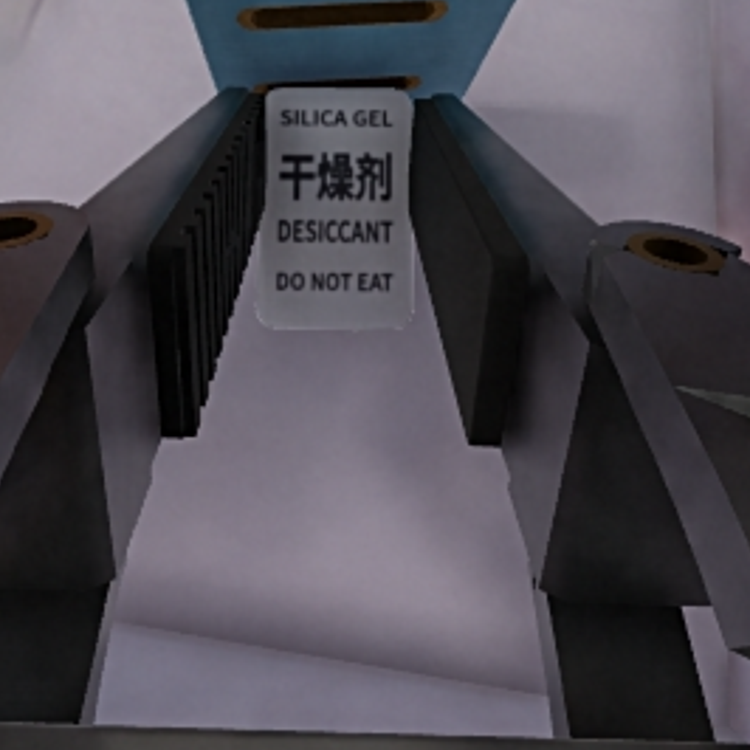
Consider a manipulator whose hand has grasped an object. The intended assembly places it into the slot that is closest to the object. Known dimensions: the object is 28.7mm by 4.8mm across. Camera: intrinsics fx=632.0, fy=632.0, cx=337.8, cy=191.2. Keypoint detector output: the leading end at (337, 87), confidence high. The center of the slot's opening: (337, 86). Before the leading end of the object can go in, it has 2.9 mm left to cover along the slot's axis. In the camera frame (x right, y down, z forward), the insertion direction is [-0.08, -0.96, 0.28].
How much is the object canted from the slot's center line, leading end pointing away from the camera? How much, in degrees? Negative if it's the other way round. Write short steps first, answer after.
If it were straight, the object would be seen about 65° from end-on
It's seen about 72° from end-on
Its rear end leans 72 - 65 = 7° farther from the camera, so its leading end points closer to the camera
So: -7

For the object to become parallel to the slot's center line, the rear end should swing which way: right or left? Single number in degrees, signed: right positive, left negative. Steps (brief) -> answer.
Leading end at (337, 87)
30 mm back along its center line: (335, 245)
If it were straight, that would be at (350, 242)
The difference has a component of 15.4 px left
At about 5.54 px/mm, that's 15.4 / 5.54 = 2.8 mm
Its rear end leans asin(2.8 / 30) = 5° that way, so its leading end points right
So: 5

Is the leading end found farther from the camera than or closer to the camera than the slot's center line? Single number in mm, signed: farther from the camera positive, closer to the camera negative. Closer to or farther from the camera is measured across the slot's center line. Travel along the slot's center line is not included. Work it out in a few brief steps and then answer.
Leading end at (337, 87), slot at (337, 86)
Gap along the axis ≈ 2.9 mm
Pushed straight in, it lands at (336, 73)
Its miss has a component of 13.4 px closer to the camera
Scale that way ≈ 2.27 px/mm
Offset = 13.4 / 2.27 = 5.9 mm
So: -5.9

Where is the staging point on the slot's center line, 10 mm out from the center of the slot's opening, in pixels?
(341, 133)

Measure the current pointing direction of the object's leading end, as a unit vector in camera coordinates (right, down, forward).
[0.01, -0.99, 0.14]
